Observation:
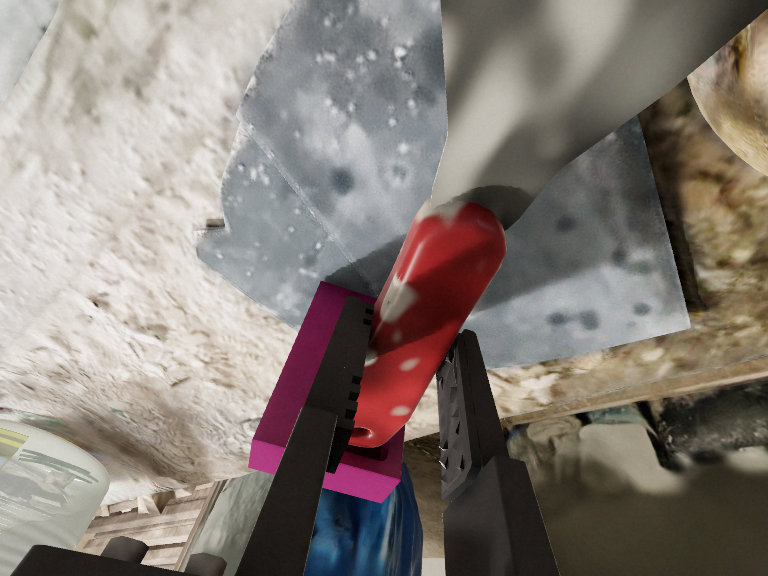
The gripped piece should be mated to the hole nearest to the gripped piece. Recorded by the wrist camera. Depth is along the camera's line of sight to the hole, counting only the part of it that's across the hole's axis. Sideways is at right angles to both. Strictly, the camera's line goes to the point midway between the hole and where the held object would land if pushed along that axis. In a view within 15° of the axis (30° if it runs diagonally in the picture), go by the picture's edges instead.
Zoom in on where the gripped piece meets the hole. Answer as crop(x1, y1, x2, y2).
crop(260, 310, 470, 520)
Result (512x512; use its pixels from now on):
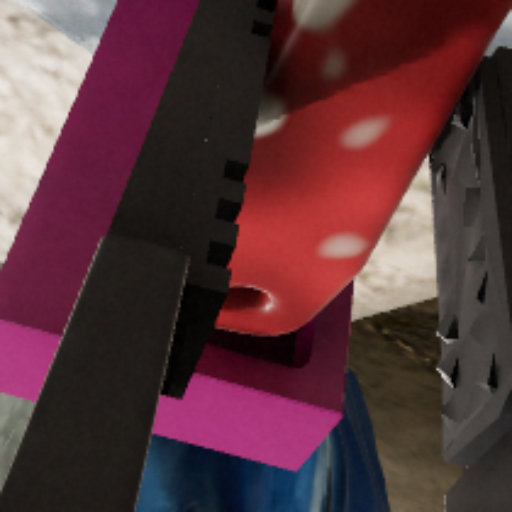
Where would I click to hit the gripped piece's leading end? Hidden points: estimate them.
[232, 293]
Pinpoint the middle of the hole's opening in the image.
[243, 308]
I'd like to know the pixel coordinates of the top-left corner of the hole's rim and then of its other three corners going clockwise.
[181, 249], [319, 288], [309, 372], [160, 331]
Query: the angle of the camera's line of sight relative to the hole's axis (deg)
29°
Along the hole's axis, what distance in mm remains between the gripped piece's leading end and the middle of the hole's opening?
2 mm
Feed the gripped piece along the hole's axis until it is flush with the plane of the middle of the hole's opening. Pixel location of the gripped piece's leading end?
[228, 300]
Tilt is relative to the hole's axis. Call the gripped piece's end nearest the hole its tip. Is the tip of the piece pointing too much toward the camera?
No
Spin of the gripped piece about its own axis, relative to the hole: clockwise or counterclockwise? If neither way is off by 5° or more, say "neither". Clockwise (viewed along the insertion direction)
neither
